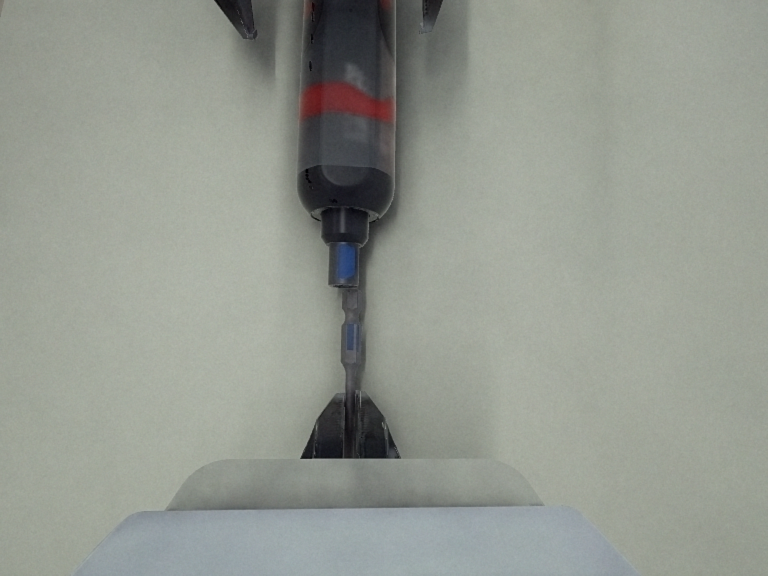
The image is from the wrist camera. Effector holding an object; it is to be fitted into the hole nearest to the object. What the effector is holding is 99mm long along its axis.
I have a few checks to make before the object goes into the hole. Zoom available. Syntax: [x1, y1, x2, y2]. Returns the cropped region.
[300, 250, 400, 350]
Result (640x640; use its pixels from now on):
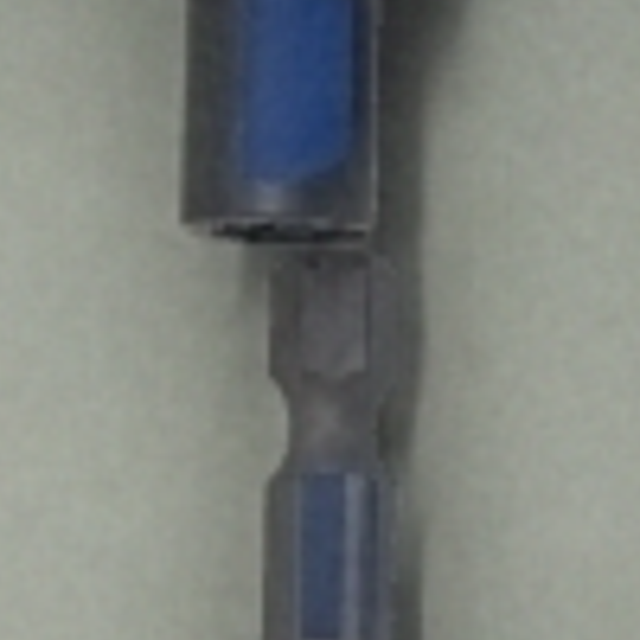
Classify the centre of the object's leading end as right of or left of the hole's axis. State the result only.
Right
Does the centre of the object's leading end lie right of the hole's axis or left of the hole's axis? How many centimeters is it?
Right, 0.32 cm
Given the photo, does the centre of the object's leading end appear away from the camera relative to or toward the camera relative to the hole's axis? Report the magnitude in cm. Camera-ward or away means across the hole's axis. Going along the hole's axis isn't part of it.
Hard to tell from this view: somewhere between 0.40 cm away and 1.60 cm away. A closer look or another angle would help.
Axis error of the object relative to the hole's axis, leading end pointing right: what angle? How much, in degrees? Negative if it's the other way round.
0
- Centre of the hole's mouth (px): (277, 233)
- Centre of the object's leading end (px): (335, 256)
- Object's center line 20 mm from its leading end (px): (327, 617)
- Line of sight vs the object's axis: 80 degrees
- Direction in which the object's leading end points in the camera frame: [0.01, -0.98, 0.18]
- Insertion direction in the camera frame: [0.01, -0.99, 0.12]
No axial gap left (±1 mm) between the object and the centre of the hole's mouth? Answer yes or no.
Yes
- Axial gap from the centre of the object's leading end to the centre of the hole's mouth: 0.04 cm
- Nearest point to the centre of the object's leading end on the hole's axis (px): (277, 240)
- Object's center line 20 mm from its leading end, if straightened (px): (326, 618)
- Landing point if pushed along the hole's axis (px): (335, 250)
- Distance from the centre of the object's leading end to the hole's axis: 0.78 cm
